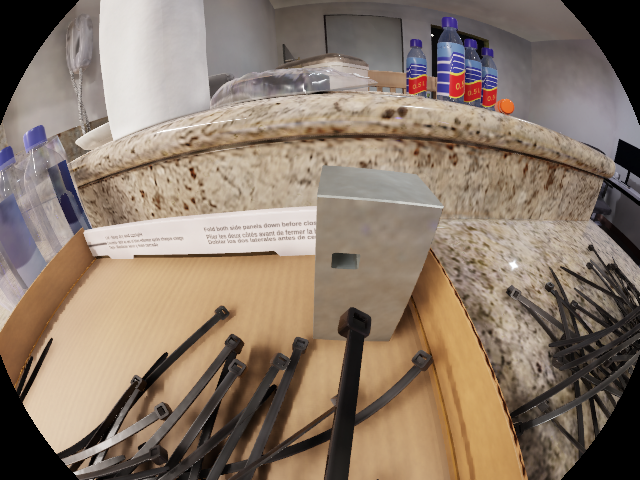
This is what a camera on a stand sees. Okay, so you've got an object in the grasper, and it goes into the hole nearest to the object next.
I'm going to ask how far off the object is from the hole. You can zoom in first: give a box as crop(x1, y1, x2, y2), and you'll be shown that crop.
crop(240, 220, 480, 460)
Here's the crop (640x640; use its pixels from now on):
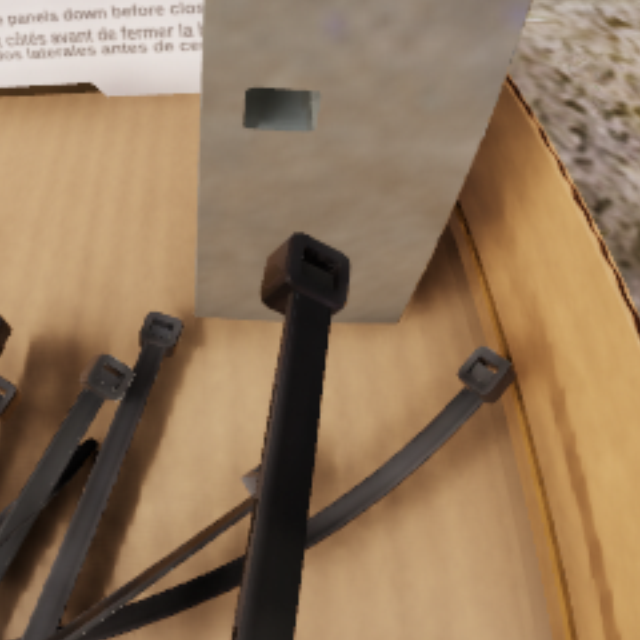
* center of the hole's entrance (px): [281, 110]
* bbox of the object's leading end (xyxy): [264, 224, 349, 270]
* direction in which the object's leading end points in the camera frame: [0.06, -0.57, 0.82]
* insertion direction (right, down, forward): [0.06, -0.57, 0.82]
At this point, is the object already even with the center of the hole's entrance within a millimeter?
no
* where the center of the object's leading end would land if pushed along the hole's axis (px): [298, 97]
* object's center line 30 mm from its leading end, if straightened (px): [314, 542]
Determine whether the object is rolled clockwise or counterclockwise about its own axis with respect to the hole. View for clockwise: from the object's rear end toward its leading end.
clockwise
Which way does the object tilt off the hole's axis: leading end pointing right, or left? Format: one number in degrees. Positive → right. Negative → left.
0
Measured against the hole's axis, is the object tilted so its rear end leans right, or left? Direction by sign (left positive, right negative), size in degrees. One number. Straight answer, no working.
0
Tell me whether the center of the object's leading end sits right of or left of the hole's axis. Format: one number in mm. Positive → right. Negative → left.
2.3
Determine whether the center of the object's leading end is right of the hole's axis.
yes
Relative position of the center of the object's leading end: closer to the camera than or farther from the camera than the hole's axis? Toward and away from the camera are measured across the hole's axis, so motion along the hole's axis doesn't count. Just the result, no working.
closer
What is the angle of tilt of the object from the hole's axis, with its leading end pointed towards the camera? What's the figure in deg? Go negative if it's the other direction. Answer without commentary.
0
